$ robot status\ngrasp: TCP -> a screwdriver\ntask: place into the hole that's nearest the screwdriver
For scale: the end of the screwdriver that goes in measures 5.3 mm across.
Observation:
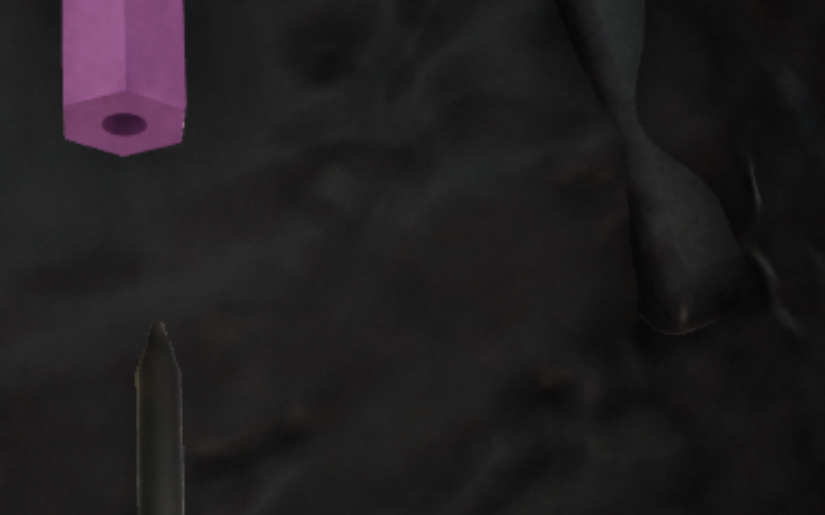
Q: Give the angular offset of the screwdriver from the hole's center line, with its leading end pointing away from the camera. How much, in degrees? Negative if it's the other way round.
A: 11

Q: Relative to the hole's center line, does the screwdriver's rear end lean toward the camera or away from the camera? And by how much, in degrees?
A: 11 deg toward

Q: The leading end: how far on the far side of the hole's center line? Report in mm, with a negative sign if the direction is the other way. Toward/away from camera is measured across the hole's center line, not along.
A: -9.9

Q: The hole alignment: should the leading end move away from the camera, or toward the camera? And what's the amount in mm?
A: 9.9 mm away
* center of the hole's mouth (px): (124, 124)
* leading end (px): (157, 324)
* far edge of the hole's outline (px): (124, 135)
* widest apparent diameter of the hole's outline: 46 px
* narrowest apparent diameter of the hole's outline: 22 px
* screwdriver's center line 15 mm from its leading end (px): (159, 432)
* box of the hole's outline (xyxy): [101, 113, 147, 135]
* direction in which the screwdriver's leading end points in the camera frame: [-0.07, -0.91, 0.42]
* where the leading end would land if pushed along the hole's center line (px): (151, 87)
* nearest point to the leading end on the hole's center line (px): (128, 351)
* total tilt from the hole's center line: 11 deg
